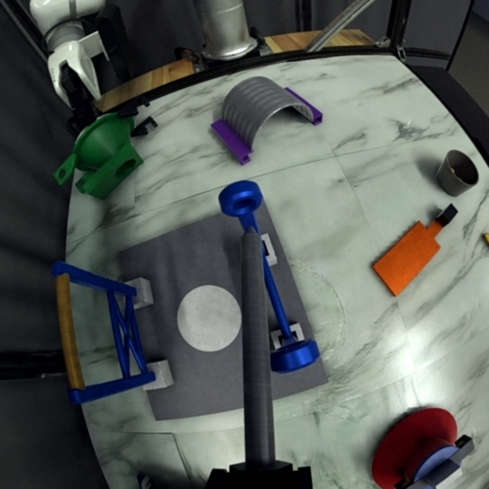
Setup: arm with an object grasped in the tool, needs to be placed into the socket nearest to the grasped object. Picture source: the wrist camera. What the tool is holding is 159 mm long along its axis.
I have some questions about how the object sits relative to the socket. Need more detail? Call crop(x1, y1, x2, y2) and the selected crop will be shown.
crop(190, 170, 310, 290)
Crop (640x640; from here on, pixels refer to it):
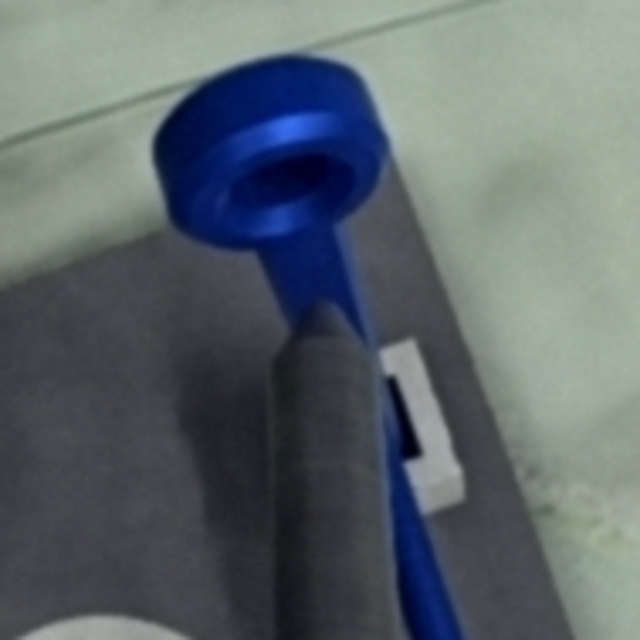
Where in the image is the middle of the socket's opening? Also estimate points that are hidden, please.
[285, 197]
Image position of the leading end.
[320, 310]
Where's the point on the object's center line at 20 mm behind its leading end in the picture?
[327, 451]
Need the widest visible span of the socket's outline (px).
137
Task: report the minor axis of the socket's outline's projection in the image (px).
66
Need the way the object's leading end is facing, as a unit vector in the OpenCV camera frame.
[-0.02, -0.77, 0.64]
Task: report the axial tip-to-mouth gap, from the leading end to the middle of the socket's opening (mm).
15
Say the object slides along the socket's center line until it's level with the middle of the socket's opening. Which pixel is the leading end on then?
[281, 197]
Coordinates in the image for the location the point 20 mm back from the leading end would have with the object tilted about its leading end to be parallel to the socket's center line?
[374, 471]
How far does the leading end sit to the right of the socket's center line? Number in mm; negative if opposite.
-1
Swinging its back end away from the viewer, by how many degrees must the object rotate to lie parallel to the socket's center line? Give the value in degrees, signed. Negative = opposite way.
+20.9
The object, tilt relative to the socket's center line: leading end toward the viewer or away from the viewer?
away
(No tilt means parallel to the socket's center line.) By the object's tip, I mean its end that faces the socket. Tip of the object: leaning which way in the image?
Right
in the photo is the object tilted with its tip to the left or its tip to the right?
right
